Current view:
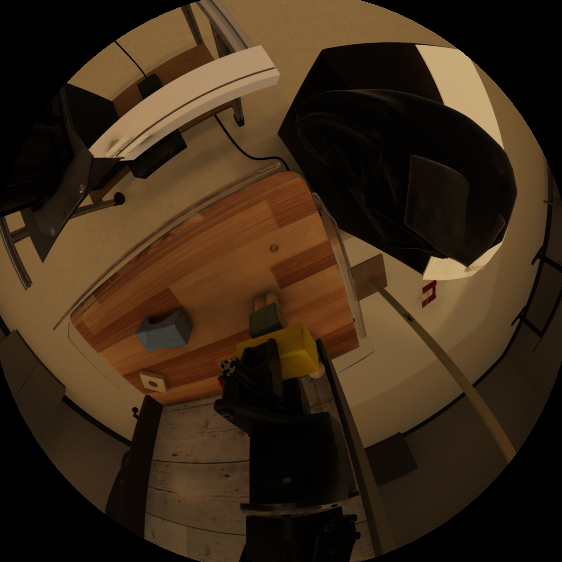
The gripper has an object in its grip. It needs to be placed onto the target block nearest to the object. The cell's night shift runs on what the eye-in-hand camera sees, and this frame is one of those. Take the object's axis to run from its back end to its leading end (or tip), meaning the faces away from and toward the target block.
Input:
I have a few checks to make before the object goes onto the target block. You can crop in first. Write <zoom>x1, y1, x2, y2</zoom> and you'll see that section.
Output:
<zoom>220, 280, 350, 410</zoom>
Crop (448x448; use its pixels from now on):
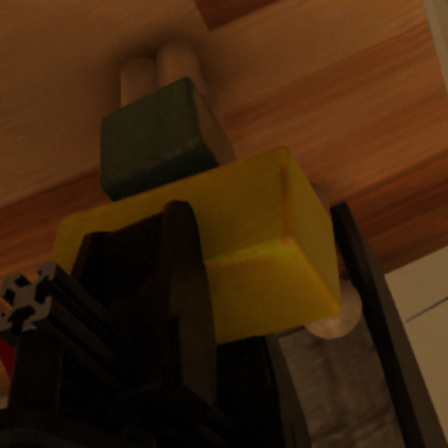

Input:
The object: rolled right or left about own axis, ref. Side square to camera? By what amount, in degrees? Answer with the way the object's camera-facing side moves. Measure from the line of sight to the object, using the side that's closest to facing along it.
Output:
31° left

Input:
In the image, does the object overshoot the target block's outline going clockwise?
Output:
No.

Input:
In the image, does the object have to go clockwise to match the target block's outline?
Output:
Yes.

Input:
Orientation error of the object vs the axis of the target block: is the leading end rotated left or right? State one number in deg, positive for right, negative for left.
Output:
+10

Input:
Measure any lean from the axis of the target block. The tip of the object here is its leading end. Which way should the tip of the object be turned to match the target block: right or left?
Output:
Left

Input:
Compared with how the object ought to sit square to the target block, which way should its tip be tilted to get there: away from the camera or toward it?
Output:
Away from the camera

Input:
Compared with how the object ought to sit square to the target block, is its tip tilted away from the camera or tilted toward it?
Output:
Toward it

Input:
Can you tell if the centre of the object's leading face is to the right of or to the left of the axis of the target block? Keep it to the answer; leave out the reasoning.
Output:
right

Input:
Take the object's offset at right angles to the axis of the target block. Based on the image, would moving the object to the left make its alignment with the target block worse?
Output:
No

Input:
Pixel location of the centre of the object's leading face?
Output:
(194, 220)

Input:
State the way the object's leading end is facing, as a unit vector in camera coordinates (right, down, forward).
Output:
[0.04, -0.49, 0.87]

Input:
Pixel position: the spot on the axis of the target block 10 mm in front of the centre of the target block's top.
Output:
(180, 229)

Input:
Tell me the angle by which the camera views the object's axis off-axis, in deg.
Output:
48

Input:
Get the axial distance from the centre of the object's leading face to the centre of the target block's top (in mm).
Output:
7.6

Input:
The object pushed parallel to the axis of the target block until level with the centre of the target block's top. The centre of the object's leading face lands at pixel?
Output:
(190, 199)

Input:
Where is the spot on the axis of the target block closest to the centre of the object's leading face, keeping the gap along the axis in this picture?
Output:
(179, 222)

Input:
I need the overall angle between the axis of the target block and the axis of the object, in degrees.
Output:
10
